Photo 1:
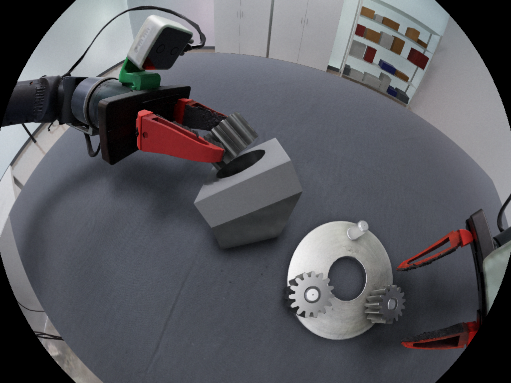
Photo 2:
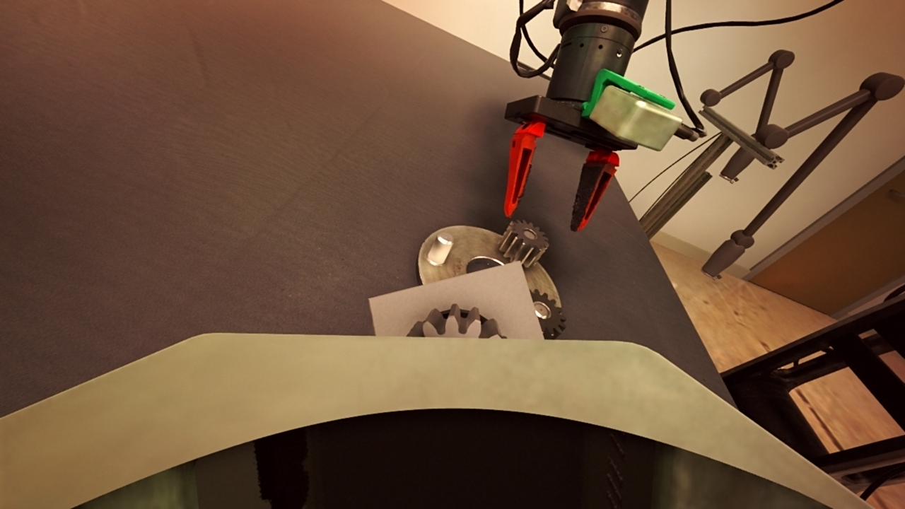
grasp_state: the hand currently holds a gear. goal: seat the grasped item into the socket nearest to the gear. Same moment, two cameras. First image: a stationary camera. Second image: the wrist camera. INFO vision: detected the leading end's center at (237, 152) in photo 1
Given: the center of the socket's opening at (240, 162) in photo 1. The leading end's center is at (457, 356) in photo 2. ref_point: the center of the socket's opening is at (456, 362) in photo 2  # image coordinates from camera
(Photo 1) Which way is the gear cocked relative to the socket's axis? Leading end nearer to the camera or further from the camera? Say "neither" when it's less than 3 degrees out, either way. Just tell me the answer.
nearer
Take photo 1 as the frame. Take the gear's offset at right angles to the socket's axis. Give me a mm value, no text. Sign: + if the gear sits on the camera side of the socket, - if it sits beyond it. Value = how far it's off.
1.5
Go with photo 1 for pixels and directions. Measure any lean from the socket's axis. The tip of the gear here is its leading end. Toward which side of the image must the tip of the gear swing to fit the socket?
Left
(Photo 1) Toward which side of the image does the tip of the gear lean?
Right
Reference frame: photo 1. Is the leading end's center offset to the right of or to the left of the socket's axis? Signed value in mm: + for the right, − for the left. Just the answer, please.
2.3
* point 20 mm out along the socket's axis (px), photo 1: (228, 141)
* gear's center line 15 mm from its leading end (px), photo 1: (225, 138)
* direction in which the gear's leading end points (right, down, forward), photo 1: [0.64, 0.71, 0.30]
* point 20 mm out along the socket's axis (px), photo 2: (455, 365)
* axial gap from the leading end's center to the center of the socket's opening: 9.0 mm
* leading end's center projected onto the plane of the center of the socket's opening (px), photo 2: (457, 355)
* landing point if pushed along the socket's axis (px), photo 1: (242, 162)
